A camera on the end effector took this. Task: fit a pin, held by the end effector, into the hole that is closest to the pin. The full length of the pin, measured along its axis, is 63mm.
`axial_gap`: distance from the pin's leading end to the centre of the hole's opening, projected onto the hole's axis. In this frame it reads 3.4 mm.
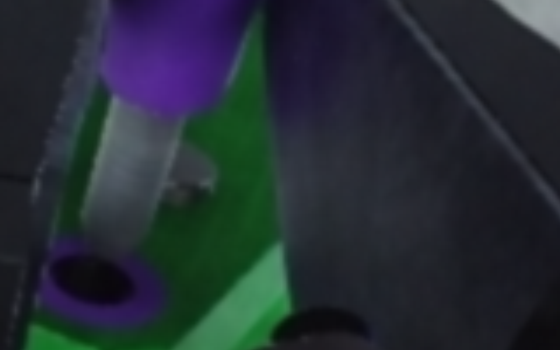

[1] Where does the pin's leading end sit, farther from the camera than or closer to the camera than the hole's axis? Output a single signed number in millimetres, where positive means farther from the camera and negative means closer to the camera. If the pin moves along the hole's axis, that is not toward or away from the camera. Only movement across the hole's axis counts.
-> 3.7

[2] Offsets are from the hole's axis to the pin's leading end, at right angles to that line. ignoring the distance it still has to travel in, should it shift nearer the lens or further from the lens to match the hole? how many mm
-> nearer the lens, 3.7 mm

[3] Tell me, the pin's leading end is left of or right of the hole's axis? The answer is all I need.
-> Right

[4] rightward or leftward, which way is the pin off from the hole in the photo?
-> rightward

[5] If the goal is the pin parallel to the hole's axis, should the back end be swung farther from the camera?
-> Yes

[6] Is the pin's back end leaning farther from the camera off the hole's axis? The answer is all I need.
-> No
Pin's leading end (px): (109, 242)
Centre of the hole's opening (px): (92, 280)
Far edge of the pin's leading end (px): (114, 222)
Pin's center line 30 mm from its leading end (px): (164, 59)
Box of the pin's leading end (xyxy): [81, 220, 136, 265]
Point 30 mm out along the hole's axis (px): (156, 48)
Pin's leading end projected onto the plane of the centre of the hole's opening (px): (102, 266)
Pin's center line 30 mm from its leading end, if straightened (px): (174, 8)
